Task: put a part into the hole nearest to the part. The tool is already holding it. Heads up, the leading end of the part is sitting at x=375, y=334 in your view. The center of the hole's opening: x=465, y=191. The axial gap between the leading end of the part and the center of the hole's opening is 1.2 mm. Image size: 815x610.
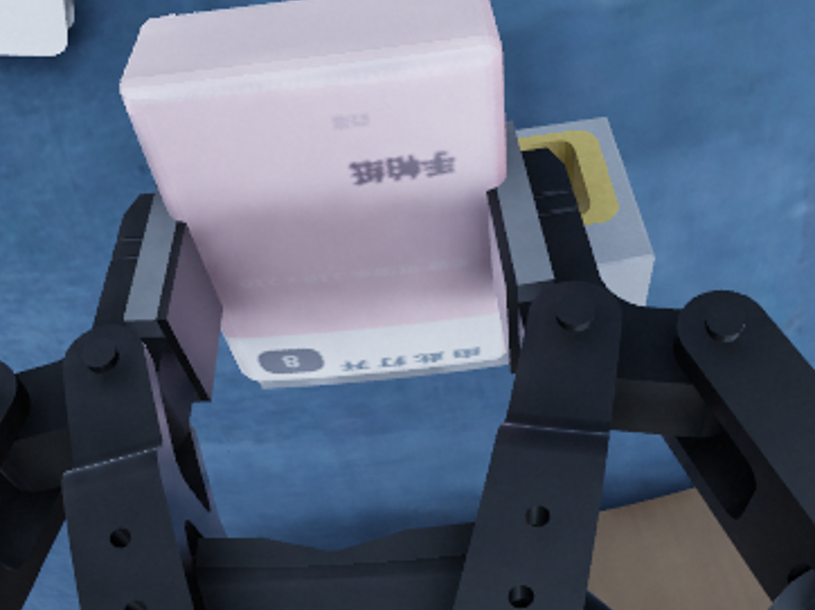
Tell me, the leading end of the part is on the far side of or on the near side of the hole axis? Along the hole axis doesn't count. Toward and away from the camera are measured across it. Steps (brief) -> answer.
Leading end at x=375, y=334, hole at x=465, y=191
Gap along the axis ≈ 1.2 mm
Pushed straight in, it lands at x=376, y=337
Its miss has a component of 129.8 px to the near side
Scale that way ≈ 3.71 px/mm
Offset = 129.8 / 3.71 = 35.0 mm
=> near side
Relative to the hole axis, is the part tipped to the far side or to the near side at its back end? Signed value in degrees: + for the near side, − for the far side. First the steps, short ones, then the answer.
Leading end at x=375, y=334
50 mm back along its center line: x=331, y=154
If it were straight, that would be at x=331, y=173
The difference has a component of 20.2 px to the far side
At about 4.59 px/mm, that's 20.2 / 4.59 = 4.4 mm
Its back end leans asin(4.4 / 50) = 5° that way, so its leading end points to the near side
=> -5
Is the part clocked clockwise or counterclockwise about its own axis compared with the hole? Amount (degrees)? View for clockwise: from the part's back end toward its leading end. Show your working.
Across its leading end, its midline runs from x=252, y=344 to x=501, y=319
Matched to the hole, that would run from x=252, y=344 to x=501, y=319
So it's rolled about 0°
=> 0 degrees
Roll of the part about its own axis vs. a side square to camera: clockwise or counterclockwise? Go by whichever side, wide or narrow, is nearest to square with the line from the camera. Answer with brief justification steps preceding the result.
Across its leading end, its midline runs from x=252, y=344 to x=501, y=319
Square to the camera, that would run from x=252, y=361 to x=497, y=303
So it's rolled about 10° clockwise
=> clockwise
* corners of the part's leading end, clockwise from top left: x=256, y=306, x=495, y=281, x=508, y=360, x=248, y=385
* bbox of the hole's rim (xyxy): [345, 138, 594, 247]
